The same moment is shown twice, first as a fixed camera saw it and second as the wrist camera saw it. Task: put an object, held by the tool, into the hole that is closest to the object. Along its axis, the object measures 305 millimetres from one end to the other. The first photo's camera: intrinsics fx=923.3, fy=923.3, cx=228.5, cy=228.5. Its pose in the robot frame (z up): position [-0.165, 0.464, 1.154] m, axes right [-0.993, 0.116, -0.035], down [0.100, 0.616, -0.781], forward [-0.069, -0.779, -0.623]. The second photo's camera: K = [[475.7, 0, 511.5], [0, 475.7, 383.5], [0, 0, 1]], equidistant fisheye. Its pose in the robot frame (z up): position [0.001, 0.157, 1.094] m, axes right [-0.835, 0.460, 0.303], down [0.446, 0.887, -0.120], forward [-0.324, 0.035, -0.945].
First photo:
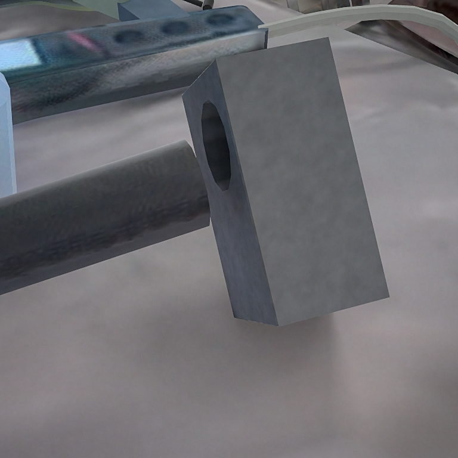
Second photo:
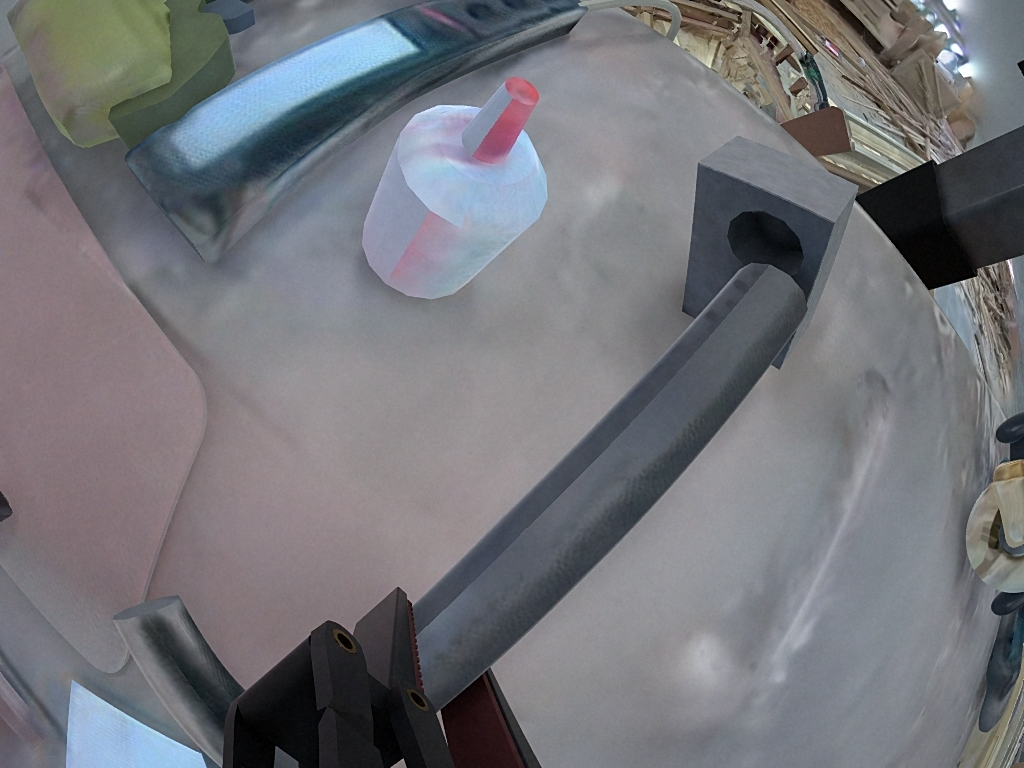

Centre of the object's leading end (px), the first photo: [196, 183]
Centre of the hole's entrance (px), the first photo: [215, 146]
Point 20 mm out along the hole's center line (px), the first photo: [166, 156]
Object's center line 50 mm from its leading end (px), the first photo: [68, 225]
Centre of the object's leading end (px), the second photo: [771, 294]
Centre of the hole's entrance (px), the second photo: [764, 245]
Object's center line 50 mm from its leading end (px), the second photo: [715, 364]
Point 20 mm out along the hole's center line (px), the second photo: [746, 266]
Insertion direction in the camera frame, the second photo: [0.72, -0.62, 0.31]
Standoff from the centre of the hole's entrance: 13.8 mm
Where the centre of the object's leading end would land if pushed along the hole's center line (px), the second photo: [782, 279]
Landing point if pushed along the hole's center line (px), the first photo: [231, 175]
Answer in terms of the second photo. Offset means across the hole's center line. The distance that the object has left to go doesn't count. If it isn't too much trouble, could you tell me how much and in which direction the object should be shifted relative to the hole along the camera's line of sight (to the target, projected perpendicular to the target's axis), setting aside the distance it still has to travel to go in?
8.2 mm toward the camera
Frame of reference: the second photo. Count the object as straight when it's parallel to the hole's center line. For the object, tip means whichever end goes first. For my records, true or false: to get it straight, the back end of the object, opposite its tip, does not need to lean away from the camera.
True
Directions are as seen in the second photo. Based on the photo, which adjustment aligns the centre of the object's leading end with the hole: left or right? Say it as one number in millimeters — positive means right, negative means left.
-17.0
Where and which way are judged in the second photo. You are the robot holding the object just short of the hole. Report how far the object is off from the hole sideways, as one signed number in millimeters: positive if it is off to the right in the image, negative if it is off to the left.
+17.0 mm
